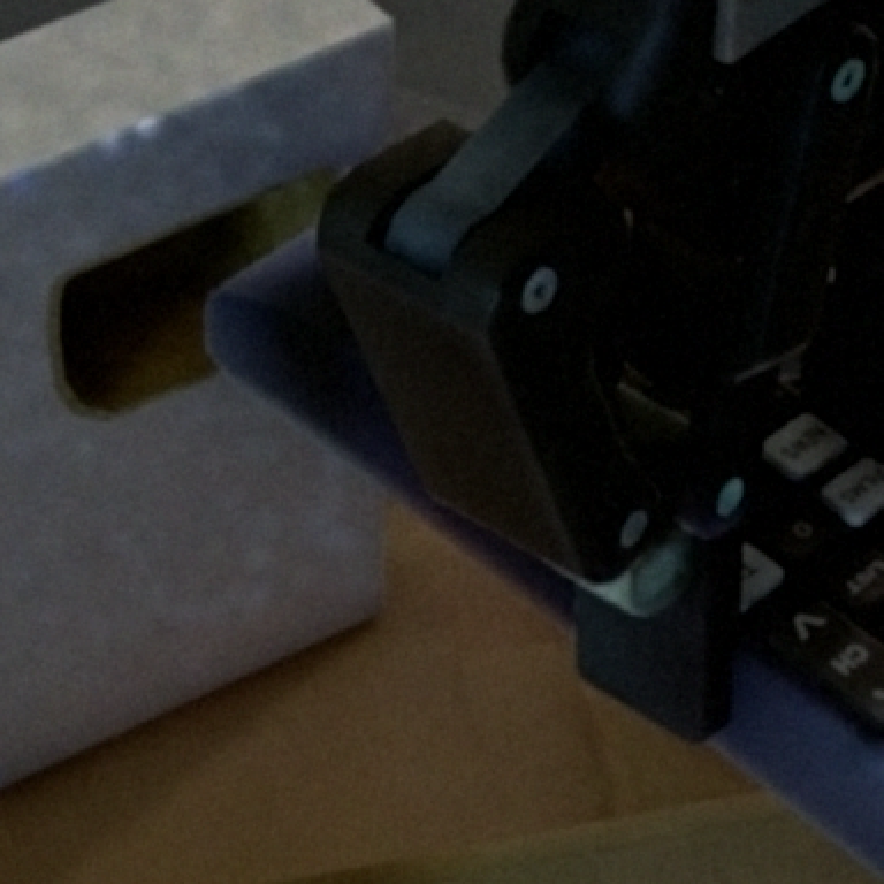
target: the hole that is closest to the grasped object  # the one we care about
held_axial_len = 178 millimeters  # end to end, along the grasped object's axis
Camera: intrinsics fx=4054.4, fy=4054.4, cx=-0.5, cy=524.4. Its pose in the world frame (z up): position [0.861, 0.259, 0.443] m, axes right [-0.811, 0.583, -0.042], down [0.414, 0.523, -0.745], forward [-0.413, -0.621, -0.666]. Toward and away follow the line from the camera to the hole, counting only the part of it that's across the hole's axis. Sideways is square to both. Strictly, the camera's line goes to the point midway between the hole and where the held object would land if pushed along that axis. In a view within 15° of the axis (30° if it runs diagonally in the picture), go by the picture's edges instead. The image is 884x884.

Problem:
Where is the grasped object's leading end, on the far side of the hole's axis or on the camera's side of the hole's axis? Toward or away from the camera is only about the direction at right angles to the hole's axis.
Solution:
Far side
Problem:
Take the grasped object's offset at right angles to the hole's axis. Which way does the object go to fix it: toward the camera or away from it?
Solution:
Toward the camera, 4.8 mm.
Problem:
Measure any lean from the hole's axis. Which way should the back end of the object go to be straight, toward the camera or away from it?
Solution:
Toward the camera, by 13°.
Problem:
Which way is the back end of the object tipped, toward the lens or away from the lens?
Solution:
Away from the lens
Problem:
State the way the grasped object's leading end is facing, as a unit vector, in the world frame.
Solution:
[0.12, -0.98, 0.14]
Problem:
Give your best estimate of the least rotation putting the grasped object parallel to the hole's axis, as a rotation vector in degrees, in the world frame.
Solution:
[8, -1, -12]
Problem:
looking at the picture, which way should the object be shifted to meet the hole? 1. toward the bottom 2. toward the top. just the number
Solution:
1
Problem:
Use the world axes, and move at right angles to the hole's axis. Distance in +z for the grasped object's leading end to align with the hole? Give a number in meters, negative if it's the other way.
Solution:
-0.0051
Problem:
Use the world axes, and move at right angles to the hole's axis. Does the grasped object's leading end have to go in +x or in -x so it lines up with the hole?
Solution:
+x
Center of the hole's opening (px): (193, 302)
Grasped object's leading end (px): (302, 253)
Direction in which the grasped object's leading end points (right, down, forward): [-0.68, -0.57, 0.47]
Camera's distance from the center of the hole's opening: 58.1 cm
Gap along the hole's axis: 0.0045 m
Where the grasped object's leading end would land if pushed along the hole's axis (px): (285, 237)
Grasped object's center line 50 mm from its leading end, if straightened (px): (510, 443)
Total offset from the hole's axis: 0.0164 m
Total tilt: 14°
